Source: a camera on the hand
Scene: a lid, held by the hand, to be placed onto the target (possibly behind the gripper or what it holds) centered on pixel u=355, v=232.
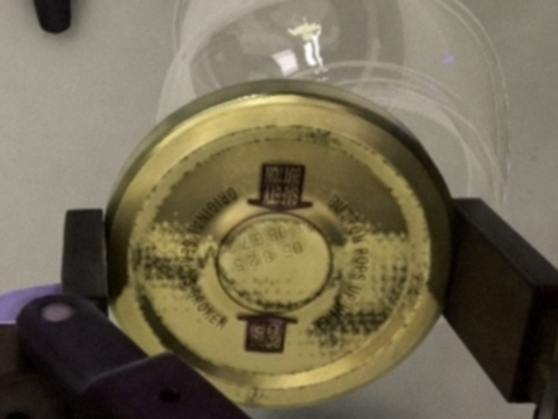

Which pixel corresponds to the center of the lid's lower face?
[271, 244]

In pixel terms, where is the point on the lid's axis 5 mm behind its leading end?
[273, 255]

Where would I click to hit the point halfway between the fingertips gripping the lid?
[264, 236]

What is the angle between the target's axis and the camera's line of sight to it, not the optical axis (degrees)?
27.3 degrees

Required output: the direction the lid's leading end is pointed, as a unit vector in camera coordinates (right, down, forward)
[0.10, -0.43, 0.90]

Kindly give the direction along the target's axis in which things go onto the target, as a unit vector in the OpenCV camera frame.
[0.11, -0.45, 0.89]

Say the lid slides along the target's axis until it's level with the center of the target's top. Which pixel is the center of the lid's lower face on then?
[269, 229]

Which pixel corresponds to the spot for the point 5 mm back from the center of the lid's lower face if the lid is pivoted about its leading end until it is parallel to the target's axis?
[273, 256]

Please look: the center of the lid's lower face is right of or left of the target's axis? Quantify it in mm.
Left, 16 mm

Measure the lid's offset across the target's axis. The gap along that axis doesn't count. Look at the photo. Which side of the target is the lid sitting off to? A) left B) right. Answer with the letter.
A

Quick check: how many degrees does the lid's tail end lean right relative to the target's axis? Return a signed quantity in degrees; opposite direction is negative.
+1.1
